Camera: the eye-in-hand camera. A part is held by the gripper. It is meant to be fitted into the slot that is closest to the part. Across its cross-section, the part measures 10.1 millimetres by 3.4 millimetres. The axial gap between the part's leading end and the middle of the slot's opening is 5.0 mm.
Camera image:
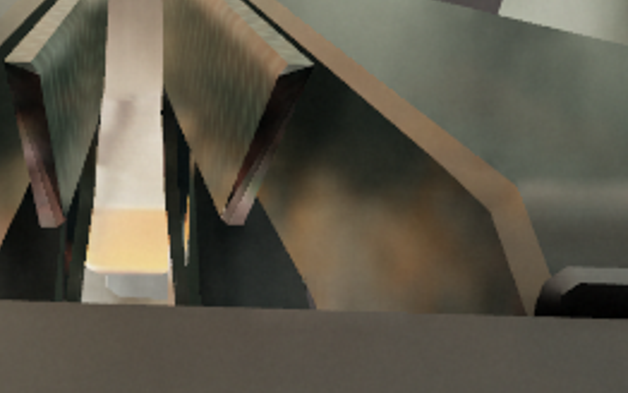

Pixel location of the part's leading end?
[131, 257]
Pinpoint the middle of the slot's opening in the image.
[161, 279]
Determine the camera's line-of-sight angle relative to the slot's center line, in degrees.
29°
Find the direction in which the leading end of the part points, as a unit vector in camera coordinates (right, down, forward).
[-0.04, 0.55, 0.83]
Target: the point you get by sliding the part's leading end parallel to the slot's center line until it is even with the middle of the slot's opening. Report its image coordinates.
[130, 282]
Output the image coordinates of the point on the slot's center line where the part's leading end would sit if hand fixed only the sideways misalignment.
[163, 254]
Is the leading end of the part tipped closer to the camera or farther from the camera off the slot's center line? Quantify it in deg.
Farther, 7°
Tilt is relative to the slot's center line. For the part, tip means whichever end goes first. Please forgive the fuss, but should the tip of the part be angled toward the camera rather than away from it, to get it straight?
Yes
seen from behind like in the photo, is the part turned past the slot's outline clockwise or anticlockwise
anticlockwise
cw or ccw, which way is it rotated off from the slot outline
ccw
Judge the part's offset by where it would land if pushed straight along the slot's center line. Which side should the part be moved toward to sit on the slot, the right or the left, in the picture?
right
